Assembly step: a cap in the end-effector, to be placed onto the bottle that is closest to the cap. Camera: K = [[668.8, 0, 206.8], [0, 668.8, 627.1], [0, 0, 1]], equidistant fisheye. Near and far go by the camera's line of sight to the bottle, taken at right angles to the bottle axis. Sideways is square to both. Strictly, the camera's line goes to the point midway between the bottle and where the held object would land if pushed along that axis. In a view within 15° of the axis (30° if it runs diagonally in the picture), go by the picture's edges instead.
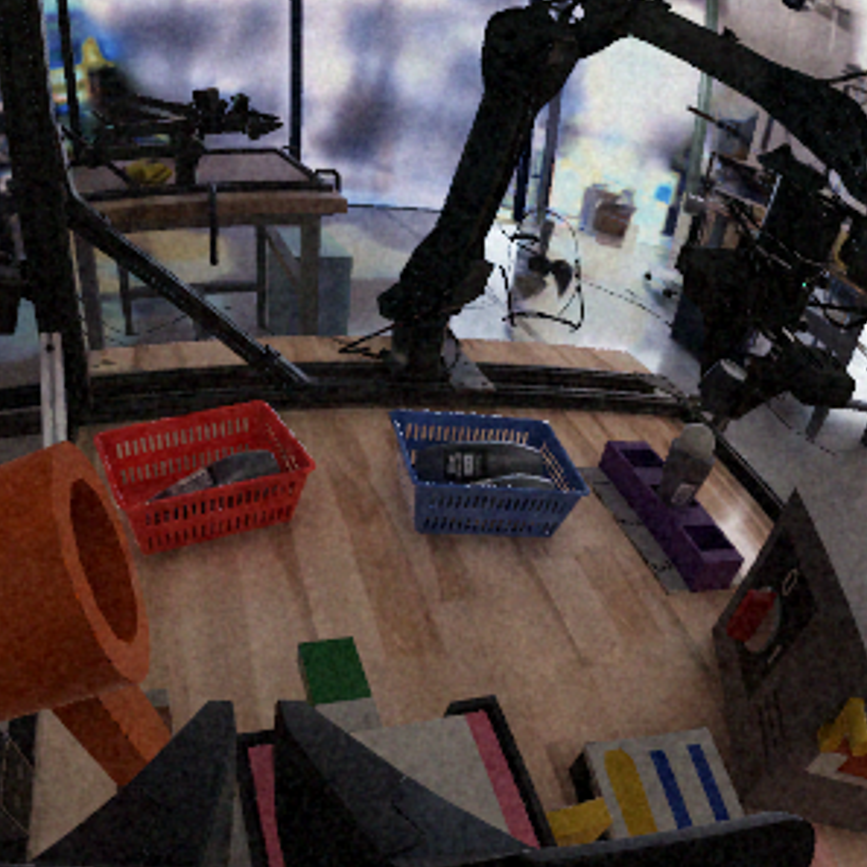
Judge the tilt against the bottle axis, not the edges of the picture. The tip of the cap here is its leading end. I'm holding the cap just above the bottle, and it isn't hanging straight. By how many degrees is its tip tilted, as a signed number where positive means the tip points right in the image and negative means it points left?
-6.9°
